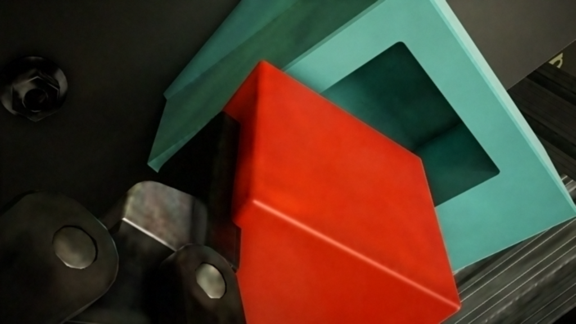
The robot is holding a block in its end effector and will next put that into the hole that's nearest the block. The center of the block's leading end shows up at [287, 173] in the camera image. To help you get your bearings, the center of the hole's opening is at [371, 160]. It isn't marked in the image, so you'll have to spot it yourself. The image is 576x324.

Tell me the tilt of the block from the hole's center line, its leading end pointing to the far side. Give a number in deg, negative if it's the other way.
0
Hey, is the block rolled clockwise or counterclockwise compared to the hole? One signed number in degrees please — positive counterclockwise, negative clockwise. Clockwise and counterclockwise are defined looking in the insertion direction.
15
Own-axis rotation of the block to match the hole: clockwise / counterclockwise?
Clockwise
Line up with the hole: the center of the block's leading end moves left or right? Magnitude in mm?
Right, 21.0 mm
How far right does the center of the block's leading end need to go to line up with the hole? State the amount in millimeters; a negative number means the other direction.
21.0
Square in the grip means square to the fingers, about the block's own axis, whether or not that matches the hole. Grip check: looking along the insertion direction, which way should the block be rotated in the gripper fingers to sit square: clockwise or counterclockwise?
Clockwise
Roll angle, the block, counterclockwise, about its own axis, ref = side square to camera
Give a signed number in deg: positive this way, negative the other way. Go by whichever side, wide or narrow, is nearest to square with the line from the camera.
-35
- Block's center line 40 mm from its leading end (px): [287, 307]
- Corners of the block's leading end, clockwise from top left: [261, 56], [422, 157], [307, 261], [159, 188]
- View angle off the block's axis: 40 degrees
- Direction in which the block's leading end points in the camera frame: [0.00, -0.63, 0.78]
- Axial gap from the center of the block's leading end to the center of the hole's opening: 5.0 mm
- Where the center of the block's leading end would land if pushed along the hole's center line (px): [288, 160]
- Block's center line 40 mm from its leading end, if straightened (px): [285, 306]
